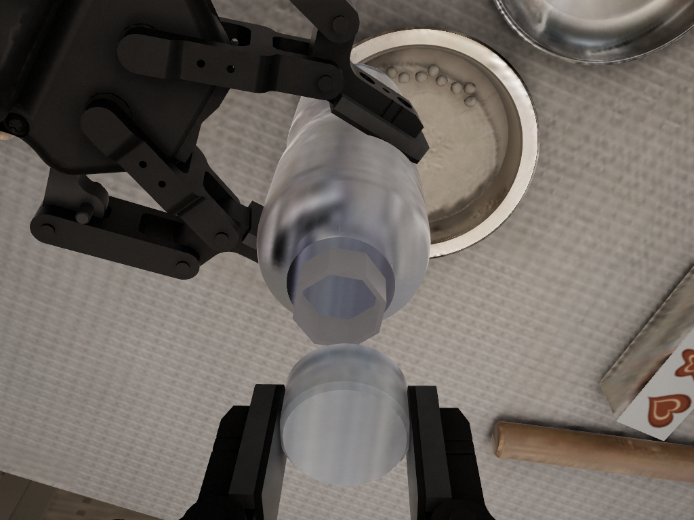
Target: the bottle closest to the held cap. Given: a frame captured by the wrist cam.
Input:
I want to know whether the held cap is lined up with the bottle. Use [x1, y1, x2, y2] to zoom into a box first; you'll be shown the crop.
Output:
[230, 220, 470, 460]
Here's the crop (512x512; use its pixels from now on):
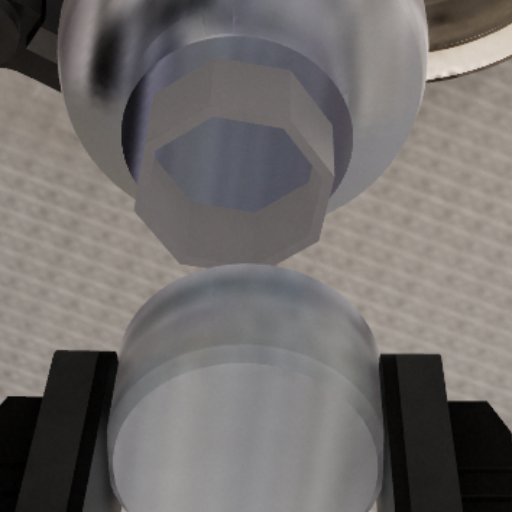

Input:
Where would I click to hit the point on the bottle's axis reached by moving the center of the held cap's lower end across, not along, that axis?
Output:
(224, 291)

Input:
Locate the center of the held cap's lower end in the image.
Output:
(249, 373)

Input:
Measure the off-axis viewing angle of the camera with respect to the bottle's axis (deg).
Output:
33°

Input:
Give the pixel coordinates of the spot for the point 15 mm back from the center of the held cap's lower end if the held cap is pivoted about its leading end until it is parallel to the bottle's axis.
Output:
(244, 460)

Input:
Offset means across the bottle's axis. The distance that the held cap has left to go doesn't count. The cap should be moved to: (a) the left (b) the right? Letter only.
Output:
a

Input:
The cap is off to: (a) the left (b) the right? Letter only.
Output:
b

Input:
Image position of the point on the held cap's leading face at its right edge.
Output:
(380, 381)

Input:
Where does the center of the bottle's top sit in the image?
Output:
(232, 193)

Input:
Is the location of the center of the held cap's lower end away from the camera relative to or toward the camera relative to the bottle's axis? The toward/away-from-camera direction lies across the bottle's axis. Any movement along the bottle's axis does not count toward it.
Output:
Away

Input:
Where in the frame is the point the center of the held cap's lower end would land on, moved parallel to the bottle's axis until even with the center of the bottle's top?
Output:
(254, 270)

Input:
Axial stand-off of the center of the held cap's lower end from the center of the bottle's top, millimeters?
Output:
20.8 mm

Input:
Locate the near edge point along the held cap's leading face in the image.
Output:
(256, 263)

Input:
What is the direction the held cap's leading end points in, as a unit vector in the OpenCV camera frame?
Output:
[0.03, -0.47, 0.88]
